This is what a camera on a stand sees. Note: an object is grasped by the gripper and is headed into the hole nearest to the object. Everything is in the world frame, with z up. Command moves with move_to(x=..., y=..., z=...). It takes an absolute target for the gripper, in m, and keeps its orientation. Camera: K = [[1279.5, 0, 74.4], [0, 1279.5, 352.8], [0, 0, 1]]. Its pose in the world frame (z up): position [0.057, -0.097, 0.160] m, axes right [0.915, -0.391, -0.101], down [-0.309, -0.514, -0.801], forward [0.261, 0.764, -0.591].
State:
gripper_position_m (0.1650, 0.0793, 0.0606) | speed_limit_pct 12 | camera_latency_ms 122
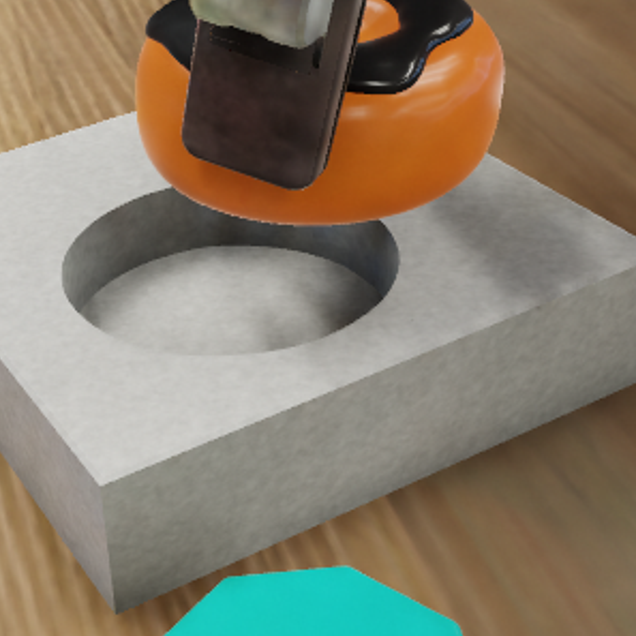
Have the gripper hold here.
move_to(x=0.1650, y=0.0793, z=0.0606)
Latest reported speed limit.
12%
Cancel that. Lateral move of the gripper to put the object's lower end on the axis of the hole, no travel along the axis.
move_to(x=0.1506, y=0.0853, z=0.0606)
